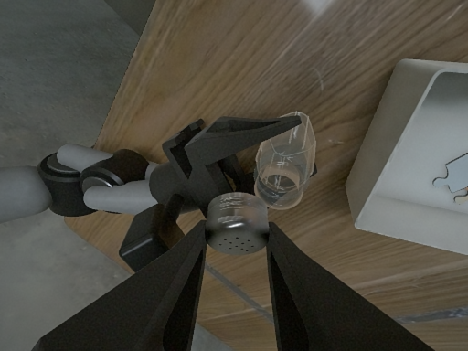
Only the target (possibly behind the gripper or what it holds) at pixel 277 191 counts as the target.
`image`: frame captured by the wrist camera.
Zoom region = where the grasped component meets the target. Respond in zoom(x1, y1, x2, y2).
zoom(190, 110, 340, 260)
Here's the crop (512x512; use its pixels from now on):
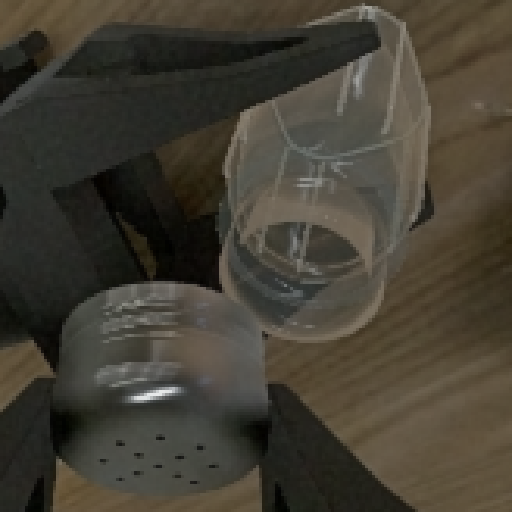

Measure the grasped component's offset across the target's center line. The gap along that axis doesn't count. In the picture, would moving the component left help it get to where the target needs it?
No

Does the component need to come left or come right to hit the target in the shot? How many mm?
Right, 19 mm
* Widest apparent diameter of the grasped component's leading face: 201 px
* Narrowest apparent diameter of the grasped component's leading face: 115 px

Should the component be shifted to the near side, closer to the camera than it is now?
Yes

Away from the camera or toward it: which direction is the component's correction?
Toward the camera.
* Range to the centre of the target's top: 13.5 cm
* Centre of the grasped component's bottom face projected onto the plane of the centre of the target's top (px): (195, 268)

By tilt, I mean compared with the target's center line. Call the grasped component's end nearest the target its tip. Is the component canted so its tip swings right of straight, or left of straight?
Left

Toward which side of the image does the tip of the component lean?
Left
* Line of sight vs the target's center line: 37 deg
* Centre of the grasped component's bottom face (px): (162, 344)
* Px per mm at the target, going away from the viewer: 4.4

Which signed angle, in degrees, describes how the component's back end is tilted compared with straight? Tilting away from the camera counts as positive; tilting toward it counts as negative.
+11°

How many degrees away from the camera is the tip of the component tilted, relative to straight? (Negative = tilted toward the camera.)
-11°
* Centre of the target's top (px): (298, 279)
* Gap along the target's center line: 22 mm

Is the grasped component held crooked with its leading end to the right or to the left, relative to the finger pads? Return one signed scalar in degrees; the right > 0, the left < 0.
0
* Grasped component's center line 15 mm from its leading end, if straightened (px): (133, 409)
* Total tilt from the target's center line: 20 deg
